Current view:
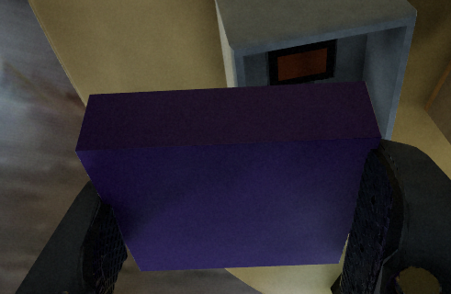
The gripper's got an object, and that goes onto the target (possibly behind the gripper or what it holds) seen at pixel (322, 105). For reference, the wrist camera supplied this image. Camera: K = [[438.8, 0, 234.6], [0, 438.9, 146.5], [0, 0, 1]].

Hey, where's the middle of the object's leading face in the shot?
(233, 167)
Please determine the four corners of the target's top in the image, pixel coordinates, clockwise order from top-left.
(230, 48), (419, 13), (391, 147), (247, 176)
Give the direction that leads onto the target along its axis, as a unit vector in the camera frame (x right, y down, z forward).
[-0.17, -0.69, 0.70]
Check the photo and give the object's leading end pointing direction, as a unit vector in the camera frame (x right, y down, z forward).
[-0.02, -0.79, 0.62]
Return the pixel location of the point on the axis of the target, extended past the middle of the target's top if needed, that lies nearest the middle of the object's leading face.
(345, 151)
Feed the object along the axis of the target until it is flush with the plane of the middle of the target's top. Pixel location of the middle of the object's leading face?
(221, 118)
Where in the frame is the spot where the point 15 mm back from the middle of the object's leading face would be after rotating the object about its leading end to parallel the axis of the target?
(242, 206)
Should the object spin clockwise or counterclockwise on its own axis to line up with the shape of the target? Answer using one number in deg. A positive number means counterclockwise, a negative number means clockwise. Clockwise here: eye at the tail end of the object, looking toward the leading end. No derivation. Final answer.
+3
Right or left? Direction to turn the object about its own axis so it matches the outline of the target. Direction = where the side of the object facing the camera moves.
Left
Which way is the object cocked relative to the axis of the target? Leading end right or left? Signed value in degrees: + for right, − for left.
+10
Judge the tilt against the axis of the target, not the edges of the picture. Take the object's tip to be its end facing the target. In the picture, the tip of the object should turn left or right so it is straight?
left
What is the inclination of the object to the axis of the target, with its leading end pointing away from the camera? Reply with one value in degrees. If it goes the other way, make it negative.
-4
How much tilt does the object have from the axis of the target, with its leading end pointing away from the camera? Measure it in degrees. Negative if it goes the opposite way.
-4
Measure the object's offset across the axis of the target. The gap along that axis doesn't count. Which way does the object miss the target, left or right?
left
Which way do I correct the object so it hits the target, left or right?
right
